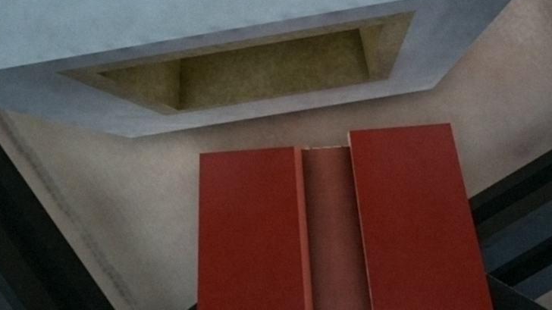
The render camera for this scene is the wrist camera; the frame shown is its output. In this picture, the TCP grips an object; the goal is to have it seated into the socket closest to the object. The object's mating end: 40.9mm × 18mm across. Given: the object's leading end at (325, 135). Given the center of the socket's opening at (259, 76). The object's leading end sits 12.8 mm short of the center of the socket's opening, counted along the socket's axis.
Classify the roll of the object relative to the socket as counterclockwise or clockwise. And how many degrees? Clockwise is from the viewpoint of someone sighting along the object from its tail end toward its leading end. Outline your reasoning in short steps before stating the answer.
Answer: Across its leading end, its midline runs from (223, 145) to (431, 124)
Matched to the socket, that would run from (222, 146) to (430, 124)
So it's rolled about 1° counterclockwise
Answer: 1° counterclockwise
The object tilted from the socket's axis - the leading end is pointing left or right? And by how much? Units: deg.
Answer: 2° right
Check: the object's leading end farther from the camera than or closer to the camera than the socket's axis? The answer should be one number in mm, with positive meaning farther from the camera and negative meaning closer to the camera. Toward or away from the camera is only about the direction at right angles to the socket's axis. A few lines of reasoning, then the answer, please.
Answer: Leading end at (325, 135), socket at (259, 76)
Gap along the axis ≈ 12.8 mm
Pushed straight in, it lands at (315, 73)
Its miss has a component of 3.1 px farther from the camera
Scale that way ≈ 2.02 px/mm
Offset = 3.1 / 2.02 = 1.5 mm
Answer: 1.5
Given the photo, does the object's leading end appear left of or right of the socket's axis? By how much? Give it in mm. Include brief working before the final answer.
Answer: Leading end at (325, 135), socket at (259, 76)
Gap along the axis ≈ 12.8 mm
Pushed straight in, it lands at (315, 73)
Its miss has a component of 56.6 px right
Scale that way ≈ 5.02 px/mm
Offset = 56.6 / 5.02 = 11.3 mm
Answer: 11.3 mm right
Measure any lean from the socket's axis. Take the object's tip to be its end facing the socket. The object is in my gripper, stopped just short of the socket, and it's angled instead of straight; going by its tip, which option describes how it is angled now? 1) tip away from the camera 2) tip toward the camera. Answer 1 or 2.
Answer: 2
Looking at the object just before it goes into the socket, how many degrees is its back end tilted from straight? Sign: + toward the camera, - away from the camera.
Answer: -9°
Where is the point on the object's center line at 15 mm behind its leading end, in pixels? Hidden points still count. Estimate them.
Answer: (333, 219)
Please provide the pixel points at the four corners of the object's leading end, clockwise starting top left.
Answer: (199, 146), (450, 120), (418, 127), (240, 145)
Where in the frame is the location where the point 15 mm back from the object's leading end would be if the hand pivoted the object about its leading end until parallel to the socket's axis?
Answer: (338, 221)
